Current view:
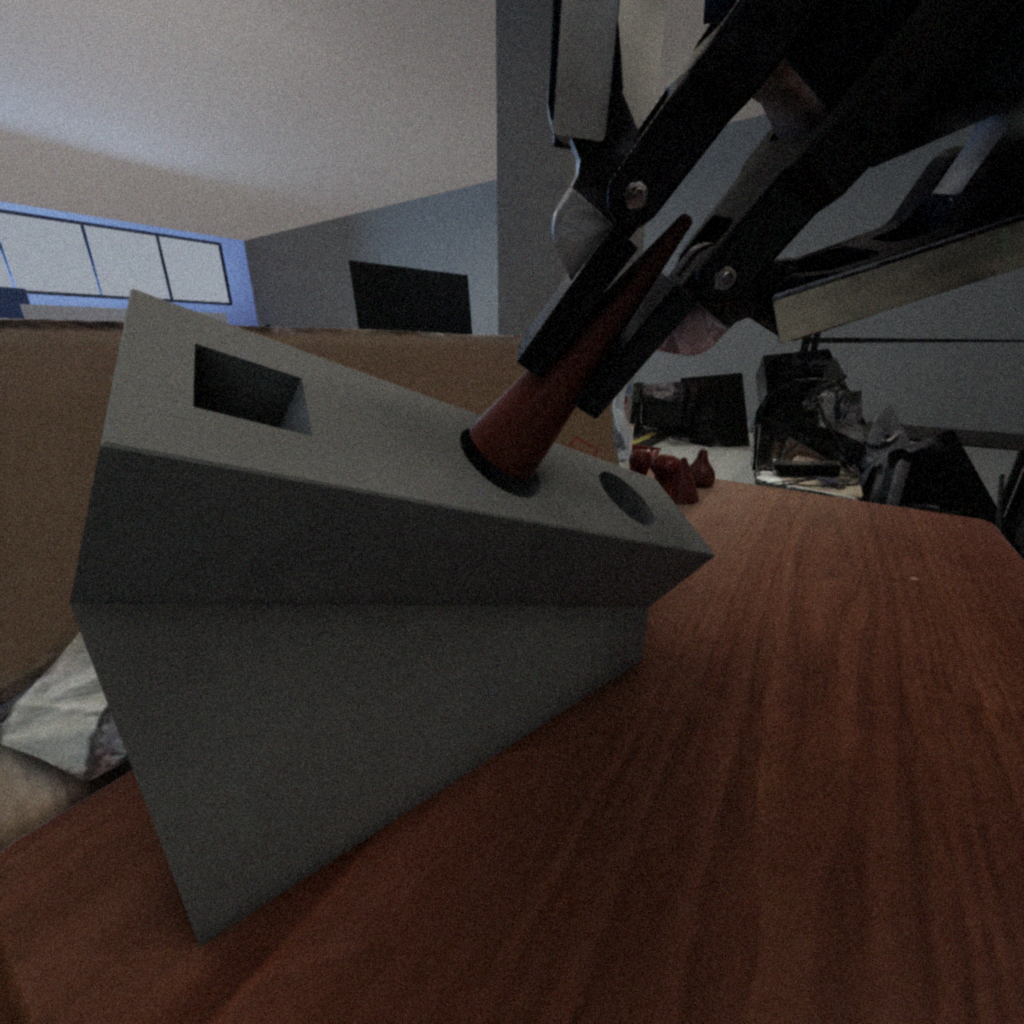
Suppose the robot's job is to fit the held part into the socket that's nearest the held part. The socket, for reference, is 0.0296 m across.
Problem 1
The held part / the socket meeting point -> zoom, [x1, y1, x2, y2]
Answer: [370, 180, 740, 550]
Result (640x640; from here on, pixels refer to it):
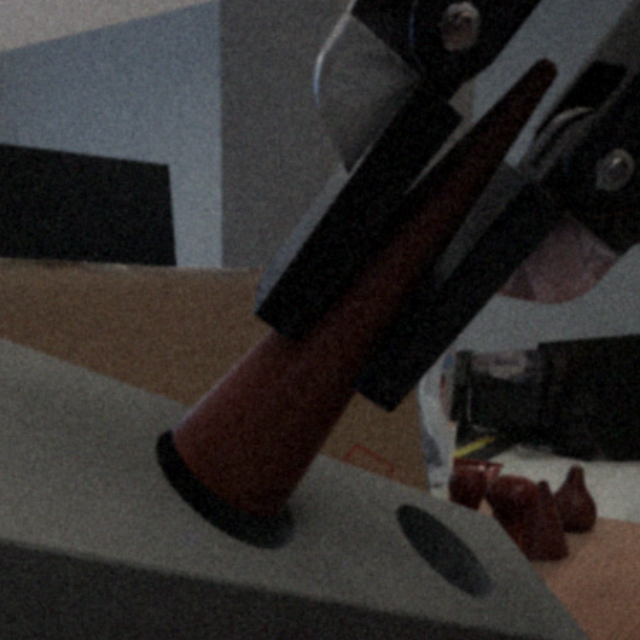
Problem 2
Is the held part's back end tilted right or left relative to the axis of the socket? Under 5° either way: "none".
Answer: none
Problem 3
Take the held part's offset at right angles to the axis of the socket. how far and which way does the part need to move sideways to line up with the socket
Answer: 2 mm right
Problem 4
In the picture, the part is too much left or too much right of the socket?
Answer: Too much left
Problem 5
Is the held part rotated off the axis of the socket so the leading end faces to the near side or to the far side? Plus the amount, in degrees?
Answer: far side, 1°
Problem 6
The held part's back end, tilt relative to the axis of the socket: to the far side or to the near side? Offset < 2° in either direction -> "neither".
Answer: neither
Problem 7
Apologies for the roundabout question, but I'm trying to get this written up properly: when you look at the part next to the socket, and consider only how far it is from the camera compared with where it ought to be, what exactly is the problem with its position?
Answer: It's too far from the camera
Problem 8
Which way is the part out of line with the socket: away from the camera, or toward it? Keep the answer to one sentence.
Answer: It is out of line away from the camera.
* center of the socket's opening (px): (227, 487)
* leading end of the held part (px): (230, 467)
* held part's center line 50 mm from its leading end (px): (419, 228)
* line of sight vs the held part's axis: 65°
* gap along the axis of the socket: 1 mm
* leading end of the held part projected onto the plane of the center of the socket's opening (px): (226, 471)
